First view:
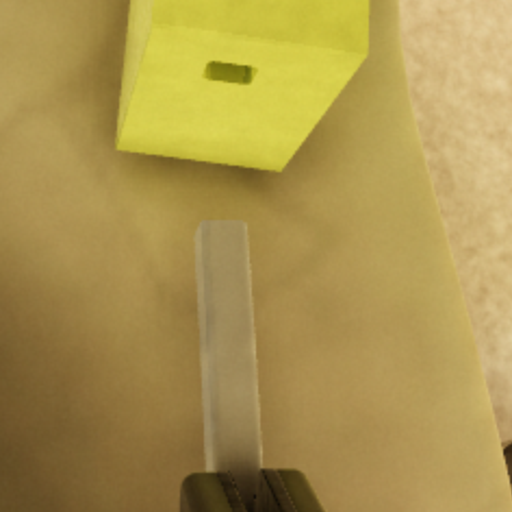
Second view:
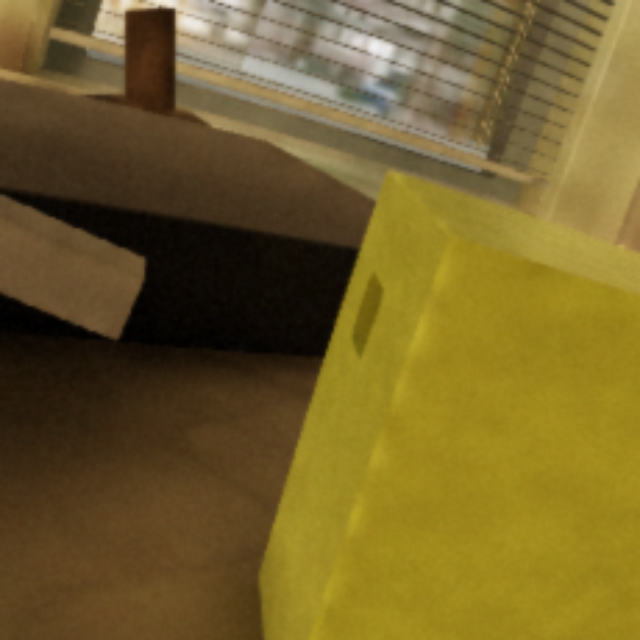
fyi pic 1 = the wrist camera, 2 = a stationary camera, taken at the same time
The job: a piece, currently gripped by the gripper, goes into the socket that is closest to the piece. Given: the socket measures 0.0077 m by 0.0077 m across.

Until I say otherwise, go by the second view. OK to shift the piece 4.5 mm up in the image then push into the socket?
No. Tilt the piece's tail end 7 degrees down in the image and 10 degrees away from the camera, pivoting on its leading end. Roll it 2 degrees counterclockwise, as seen from its tail end. Then make that move, and guide it straight in.
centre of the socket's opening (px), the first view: [229, 73]
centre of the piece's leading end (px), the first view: [220, 229]
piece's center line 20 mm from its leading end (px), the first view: [228, 358]
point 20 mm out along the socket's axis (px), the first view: [219, 200]
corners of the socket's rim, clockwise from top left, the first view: [208, 60], [260, 67], [250, 85], [200, 78]
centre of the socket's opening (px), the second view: [366, 314]
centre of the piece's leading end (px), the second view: [131, 298]
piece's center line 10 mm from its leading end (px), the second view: [37, 258]
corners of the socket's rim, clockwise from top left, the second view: [373, 268], [384, 291], [360, 363], [350, 335]
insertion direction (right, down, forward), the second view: [0.90, 0.25, 0.36]
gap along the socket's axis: 23.1 mm
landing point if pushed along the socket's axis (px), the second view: [355, 357]
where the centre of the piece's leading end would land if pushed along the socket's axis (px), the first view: [231, 84]
